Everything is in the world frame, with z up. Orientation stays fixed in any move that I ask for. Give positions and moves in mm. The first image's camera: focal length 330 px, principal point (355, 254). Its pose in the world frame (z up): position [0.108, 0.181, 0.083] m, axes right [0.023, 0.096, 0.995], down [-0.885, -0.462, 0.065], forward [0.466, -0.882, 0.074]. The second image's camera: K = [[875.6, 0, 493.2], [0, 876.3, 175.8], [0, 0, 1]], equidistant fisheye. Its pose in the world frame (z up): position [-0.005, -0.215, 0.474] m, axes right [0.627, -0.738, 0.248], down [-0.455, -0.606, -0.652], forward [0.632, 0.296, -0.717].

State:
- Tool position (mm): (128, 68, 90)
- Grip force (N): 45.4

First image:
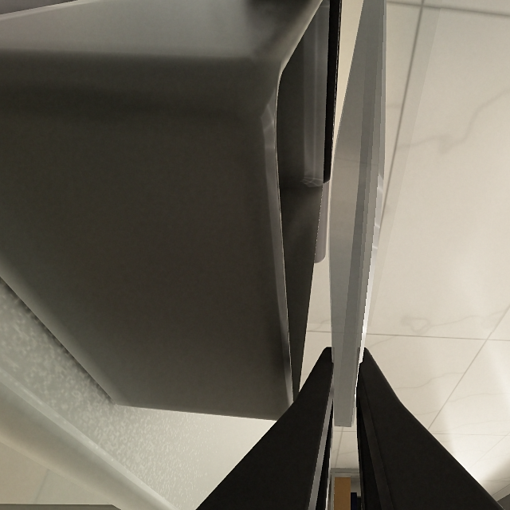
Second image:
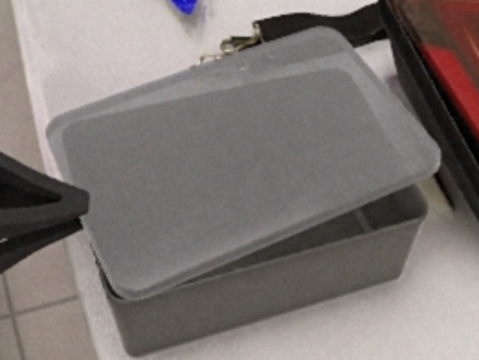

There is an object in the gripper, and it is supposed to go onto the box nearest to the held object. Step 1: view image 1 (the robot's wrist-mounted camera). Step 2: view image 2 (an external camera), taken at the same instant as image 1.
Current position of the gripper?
(128, 68, 90)

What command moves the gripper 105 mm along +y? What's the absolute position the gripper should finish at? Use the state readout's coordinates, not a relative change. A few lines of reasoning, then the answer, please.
Now at (128, 68, 90)
Move by (0, 105, 0)
x: 128 + 0 = 128
y: 68 + 105 = 173
z: 90 + 0 = 90
Answer: (128, 173, 90)
